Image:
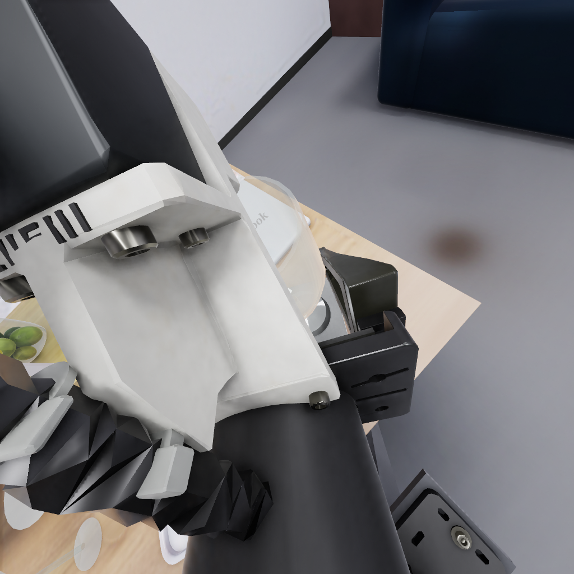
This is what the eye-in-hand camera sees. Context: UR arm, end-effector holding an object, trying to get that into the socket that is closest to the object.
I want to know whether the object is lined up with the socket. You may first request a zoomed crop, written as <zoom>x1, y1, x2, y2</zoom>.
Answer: <zoom>260, 250, 360, 350</zoom>
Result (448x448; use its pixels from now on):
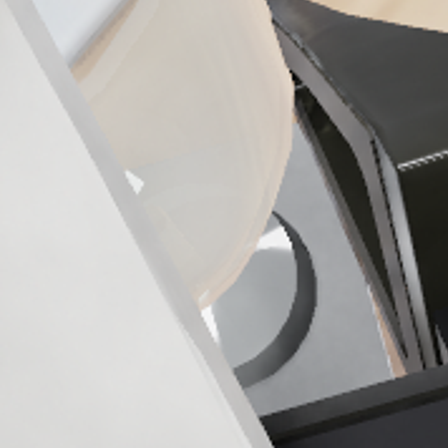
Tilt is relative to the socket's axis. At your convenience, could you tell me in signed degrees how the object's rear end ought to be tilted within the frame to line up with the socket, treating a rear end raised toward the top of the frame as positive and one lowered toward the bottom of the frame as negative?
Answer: +3°
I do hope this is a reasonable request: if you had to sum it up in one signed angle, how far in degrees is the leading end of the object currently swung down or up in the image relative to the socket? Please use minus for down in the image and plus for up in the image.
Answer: +3°
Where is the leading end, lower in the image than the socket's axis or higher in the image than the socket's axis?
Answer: Higher
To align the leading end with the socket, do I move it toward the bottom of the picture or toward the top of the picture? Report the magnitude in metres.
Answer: Down, 0.0036 m
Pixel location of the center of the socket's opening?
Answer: (215, 290)
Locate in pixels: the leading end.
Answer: (198, 275)
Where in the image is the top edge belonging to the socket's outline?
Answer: (212, 195)
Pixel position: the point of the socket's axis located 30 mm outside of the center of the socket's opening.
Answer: (191, 267)
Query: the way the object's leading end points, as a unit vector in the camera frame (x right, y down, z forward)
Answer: [0.24, 0.30, 0.92]
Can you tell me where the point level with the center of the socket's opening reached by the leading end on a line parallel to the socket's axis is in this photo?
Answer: (202, 280)
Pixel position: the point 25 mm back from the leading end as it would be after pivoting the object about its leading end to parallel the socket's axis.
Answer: (176, 255)
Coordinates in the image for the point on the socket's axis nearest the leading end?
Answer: (211, 286)
